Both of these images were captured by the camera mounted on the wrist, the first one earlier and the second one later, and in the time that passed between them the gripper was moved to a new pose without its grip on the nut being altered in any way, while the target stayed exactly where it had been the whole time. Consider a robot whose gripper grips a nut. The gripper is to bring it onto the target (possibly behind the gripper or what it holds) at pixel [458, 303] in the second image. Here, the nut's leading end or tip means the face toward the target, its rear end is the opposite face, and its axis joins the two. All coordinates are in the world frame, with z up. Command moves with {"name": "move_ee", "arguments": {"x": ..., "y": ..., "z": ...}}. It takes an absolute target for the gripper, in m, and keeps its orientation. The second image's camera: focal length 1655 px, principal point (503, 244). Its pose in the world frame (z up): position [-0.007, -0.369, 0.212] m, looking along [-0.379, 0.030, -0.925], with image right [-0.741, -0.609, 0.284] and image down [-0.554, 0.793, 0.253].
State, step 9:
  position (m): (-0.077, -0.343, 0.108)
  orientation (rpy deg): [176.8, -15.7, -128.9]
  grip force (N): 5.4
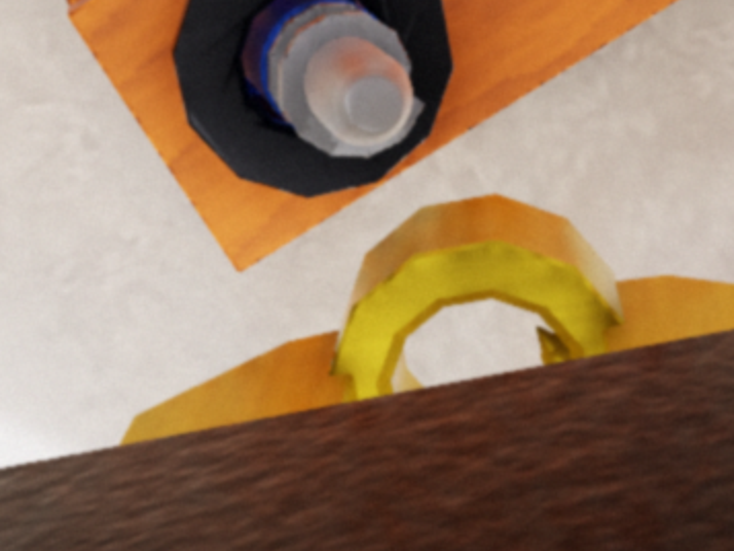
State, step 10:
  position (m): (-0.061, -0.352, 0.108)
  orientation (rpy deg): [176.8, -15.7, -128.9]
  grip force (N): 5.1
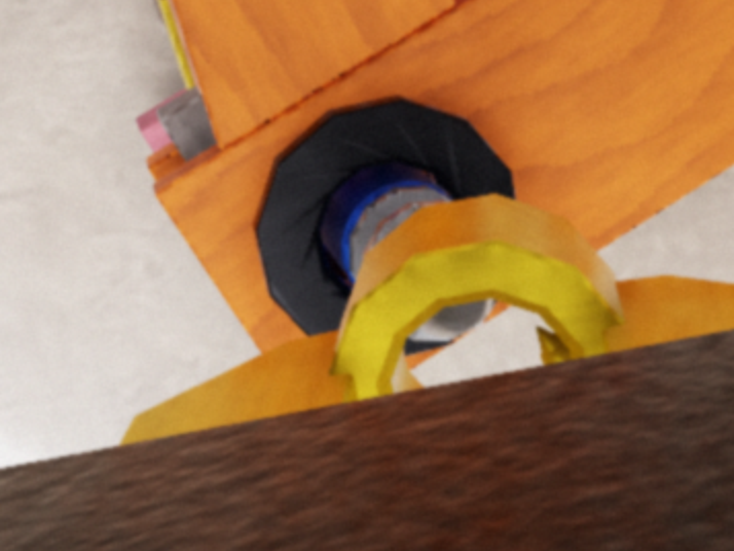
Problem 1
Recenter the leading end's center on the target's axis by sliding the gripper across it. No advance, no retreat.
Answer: {"name": "move_ee", "arguments": {"x": -0.061, "y": -0.352, "z": 0.108}}
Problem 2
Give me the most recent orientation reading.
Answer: [176.8, -15.7, -128.9]
